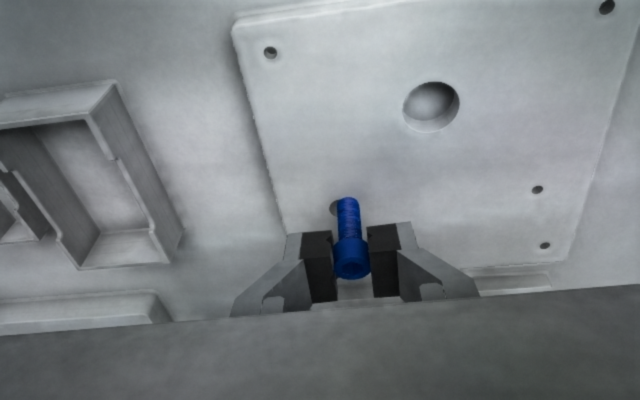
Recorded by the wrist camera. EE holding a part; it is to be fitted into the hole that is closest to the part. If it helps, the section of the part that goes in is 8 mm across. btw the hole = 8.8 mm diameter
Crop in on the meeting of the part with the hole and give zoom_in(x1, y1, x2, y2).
zoom_in(290, 170, 410, 290)
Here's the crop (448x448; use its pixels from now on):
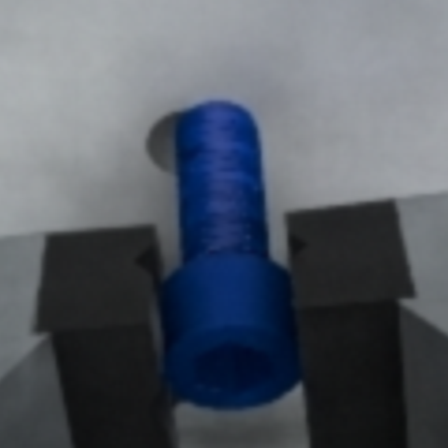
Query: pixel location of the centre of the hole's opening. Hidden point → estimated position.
x=192, y=145
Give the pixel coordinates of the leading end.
x=216, y=130
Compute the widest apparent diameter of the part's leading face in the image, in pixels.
85
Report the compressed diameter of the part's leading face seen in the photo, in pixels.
58
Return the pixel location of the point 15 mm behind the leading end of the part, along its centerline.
x=225, y=249
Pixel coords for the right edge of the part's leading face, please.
x=259, y=128
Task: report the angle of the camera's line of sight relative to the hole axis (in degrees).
41
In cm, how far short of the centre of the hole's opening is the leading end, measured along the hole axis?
0.23 cm
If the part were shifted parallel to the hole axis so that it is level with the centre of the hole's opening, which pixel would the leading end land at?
x=216, y=114
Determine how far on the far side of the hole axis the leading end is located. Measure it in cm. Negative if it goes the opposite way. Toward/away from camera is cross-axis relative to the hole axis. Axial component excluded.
-0.40
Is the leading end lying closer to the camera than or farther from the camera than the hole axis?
closer
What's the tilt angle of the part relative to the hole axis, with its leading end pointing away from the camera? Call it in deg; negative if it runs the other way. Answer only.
-6
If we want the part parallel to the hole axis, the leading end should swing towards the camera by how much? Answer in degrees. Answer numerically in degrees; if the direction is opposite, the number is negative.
-6
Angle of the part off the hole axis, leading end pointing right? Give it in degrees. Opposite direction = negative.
-2
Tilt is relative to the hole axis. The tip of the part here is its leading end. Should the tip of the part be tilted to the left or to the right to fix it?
The tip should be tilted to the right.
